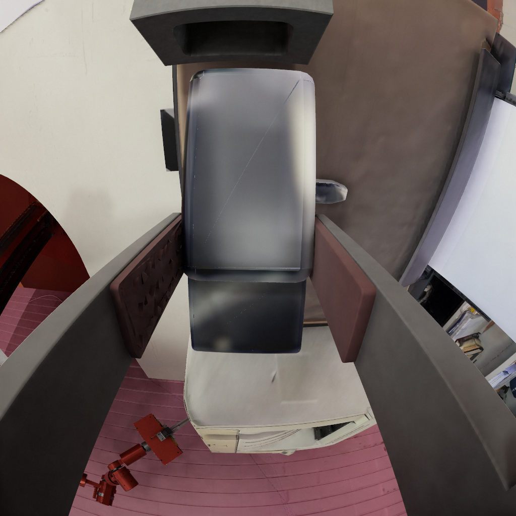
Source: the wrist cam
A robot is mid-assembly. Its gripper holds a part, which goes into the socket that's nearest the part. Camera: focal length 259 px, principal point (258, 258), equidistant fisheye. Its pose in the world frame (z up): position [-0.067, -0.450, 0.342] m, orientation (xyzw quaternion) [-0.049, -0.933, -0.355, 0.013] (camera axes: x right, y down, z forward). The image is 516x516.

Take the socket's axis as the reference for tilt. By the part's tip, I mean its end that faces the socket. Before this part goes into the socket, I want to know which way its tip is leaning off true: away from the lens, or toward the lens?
Away from the lens
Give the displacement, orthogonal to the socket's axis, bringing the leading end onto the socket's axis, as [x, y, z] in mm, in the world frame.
[8.0, -1.3, 0.3]
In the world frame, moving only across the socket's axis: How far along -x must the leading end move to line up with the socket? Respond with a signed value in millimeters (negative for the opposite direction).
-8.0
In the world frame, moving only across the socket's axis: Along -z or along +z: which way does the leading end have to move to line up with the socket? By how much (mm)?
0.3 mm +z
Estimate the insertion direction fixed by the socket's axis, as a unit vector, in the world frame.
[-0.12, -0.89, -0.44]
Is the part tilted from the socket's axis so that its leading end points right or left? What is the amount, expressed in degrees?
0.6° right
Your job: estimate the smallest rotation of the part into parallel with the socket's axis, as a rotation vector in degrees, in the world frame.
[-6, 1, 1]
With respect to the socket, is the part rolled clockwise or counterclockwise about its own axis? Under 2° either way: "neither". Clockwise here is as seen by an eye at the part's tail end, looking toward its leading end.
neither
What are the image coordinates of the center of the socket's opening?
(233, 39)
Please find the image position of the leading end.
(252, 81)
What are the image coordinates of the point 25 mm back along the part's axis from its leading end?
(250, 138)
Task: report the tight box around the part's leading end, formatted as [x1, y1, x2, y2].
[194, 67, 310, 96]
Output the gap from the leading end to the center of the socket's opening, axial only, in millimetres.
20.2
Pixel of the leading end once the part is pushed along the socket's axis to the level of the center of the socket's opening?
(253, 40)
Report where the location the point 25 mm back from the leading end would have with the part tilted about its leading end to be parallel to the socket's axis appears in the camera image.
(250, 140)
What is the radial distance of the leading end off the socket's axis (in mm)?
8.2
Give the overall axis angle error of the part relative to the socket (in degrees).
6.0
